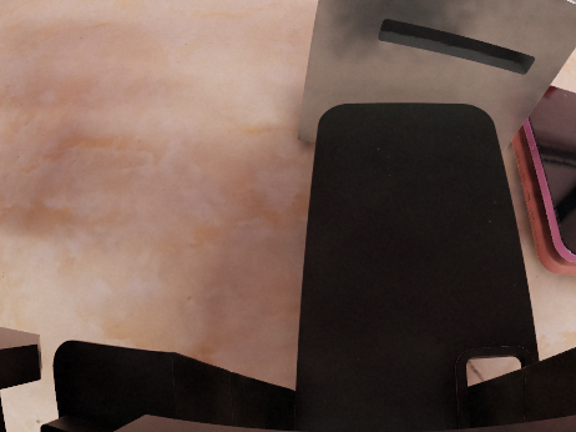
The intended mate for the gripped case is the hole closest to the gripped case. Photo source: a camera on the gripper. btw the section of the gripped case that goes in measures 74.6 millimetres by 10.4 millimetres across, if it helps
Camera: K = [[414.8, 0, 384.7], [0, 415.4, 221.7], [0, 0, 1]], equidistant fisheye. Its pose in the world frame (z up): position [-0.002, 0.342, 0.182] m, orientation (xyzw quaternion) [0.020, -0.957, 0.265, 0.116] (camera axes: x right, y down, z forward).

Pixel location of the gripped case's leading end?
[405, 109]
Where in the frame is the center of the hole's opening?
[460, 47]
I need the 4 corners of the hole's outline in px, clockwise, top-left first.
[383, 18], [536, 57], [525, 75], [377, 40]
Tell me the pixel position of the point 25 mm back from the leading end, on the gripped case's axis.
[408, 152]
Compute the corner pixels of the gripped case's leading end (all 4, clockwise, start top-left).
[335, 101], [475, 102], [471, 118], [337, 118]
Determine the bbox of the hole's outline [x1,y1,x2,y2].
[377, 18, 536, 75]
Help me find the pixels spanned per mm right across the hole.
2.1
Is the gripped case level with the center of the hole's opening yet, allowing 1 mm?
No
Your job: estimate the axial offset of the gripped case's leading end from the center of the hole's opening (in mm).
26
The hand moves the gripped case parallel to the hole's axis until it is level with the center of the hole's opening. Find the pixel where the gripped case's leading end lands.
[402, 72]
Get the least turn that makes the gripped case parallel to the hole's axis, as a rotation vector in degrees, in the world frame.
[0, 0, 1]
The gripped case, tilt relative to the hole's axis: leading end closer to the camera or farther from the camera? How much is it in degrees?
0°
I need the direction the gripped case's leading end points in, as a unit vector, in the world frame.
[-0.01, -1.00, 0.00]
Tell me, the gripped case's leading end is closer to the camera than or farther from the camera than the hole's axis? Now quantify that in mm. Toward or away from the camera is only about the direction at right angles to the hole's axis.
10 mm farther
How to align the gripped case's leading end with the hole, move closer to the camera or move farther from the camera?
Closer
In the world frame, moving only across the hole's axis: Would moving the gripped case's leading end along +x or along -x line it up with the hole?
-x
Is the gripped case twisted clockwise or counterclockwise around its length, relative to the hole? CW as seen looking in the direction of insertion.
Counterclockwise
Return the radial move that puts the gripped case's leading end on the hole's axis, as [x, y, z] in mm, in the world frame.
[-22.0, 0.0, 21.5]
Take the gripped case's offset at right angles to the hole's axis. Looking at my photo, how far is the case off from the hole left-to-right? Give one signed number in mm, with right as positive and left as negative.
-29 mm
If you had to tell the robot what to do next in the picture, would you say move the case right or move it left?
I'd say move it right.
